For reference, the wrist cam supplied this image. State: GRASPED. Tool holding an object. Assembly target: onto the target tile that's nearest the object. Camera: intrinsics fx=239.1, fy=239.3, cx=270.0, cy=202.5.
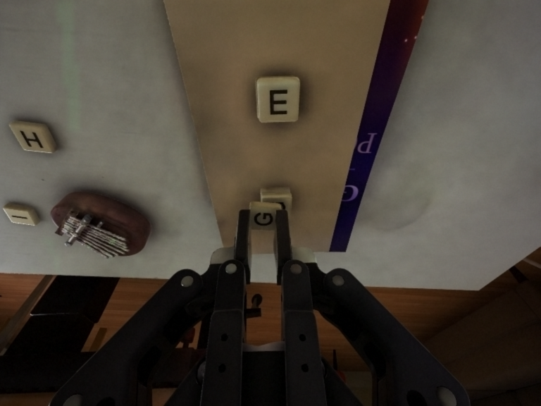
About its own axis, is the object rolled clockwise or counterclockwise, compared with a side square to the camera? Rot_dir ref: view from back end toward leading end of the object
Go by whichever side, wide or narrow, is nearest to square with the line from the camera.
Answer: clockwise

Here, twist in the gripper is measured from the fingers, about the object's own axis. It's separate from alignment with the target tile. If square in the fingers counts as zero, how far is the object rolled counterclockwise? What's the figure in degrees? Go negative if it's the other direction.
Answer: -6

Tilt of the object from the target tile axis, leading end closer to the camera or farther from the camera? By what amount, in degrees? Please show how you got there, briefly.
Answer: If it were straight, the object would be seen about 45° from end-on
It's seen about 39° from end-on
Its back end leans 45 - 39 = 6° closer to the camera, so its leading end points farther from the camera
So: 6 degrees farther
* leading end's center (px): [264, 214]
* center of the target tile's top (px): [276, 208]
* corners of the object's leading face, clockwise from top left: [250, 200], [281, 203], [277, 226], [248, 224]
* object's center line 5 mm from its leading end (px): [264, 219]
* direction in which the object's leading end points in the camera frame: [-0.02, -0.58, 0.81]
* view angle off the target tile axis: 44 degrees
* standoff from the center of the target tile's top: 5.6 mm
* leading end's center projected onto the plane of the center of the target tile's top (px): [264, 208]
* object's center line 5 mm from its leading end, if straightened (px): [264, 220]
